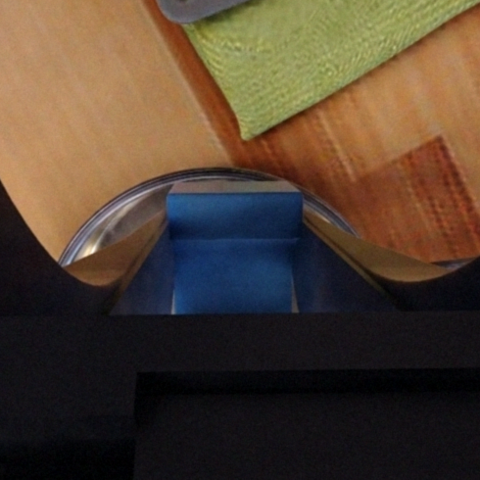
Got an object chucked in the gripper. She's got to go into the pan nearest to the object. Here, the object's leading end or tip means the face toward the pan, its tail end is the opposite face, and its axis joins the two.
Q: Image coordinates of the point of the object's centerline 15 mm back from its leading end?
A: (234, 309)
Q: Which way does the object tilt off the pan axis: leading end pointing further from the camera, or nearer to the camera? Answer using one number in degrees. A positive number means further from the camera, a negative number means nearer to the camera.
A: 5.6
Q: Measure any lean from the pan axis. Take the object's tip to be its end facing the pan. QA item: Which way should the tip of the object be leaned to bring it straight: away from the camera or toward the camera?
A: The tip should be leaned 5.6° toward the camera.
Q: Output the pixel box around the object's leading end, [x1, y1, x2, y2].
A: [174, 180, 287, 400]
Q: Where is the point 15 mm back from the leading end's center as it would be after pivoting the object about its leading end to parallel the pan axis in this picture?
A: (233, 314)
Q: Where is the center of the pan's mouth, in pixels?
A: (217, 340)
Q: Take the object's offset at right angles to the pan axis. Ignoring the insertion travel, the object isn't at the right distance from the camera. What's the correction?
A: Move it farther from the camera.
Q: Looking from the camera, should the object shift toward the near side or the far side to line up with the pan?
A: Far side
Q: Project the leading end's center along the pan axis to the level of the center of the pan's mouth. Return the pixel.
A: (231, 285)
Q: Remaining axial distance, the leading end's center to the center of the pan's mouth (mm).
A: 5 mm
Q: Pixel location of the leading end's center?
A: (232, 292)
